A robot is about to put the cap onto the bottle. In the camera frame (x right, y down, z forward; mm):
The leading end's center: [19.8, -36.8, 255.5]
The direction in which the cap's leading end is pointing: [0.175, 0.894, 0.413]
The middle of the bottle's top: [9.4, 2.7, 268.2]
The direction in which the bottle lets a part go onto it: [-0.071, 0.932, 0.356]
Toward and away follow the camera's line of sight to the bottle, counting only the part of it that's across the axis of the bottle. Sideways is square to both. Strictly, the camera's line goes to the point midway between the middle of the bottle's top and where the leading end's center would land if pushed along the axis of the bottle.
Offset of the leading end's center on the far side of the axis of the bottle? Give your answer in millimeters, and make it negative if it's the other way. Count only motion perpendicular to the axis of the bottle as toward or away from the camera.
2.8
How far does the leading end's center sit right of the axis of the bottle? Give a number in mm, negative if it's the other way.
7.3
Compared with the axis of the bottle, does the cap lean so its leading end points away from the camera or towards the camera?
Away
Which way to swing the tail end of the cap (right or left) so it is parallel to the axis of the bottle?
Right
